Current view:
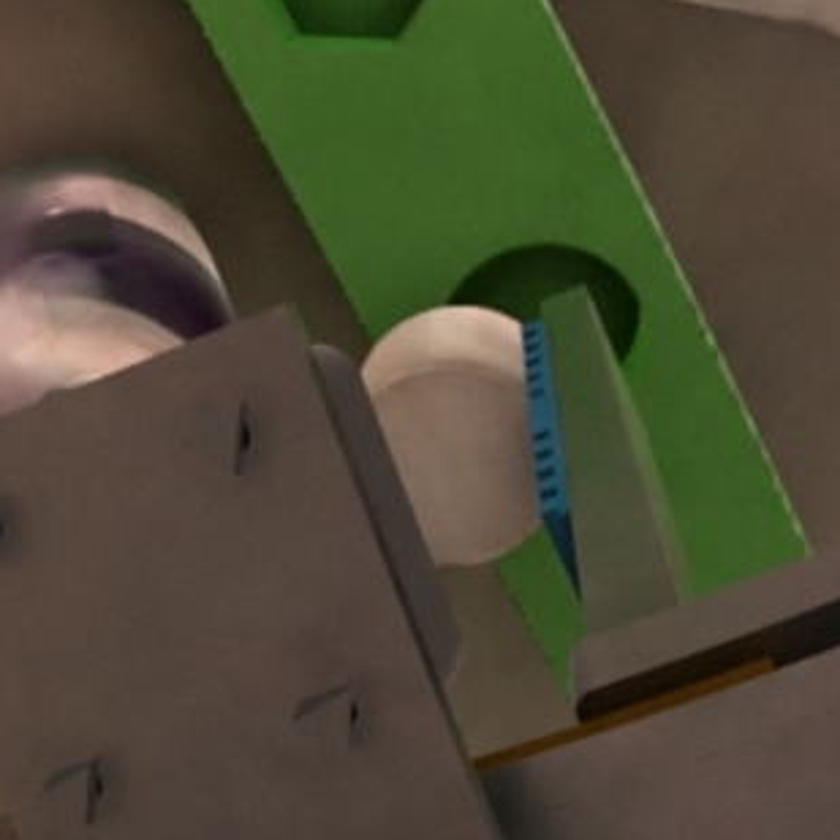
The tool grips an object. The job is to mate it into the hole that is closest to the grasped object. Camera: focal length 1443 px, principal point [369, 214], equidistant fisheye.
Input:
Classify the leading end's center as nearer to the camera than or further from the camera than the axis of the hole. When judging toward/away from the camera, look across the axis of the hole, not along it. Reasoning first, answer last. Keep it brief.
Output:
Leading end at [458, 403], hole at [542, 342]
Gap along the axis ≈ 23.2 mm
Pushed straight in, it lands at [466, 347]
Its miss has a component of 8.9 px further from the camera
Scale that way ≈ 6.46 px/mm
Offset = 8.9 / 6.46 = 1.4 mm
Answer: Further

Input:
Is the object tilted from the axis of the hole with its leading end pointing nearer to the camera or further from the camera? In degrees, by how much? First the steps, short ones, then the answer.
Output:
If it were straight, the object would be seen about 21° from end-on
It's seen about 20° from end-on
Its back end leans 21 - 20 = 1° nearer to the camera, so its leading end points further from the camera
Answer: Further, 1°

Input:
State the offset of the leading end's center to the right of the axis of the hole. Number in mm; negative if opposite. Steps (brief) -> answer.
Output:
Leading end at [458, 403], hole at [542, 342]
Gap along the axis ≈ 23.2 mm
Pushed straight in, it lands at [466, 347]
Its miss has a component of 75.9 px to the left
Scale that way ≈ 6.81 px/mm
Offset = 75.9 / 6.81 = 11.1 mm
Answer: -11.1
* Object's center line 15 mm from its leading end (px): [450, 443]
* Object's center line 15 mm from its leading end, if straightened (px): [452, 447]
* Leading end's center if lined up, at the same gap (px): [543, 398]
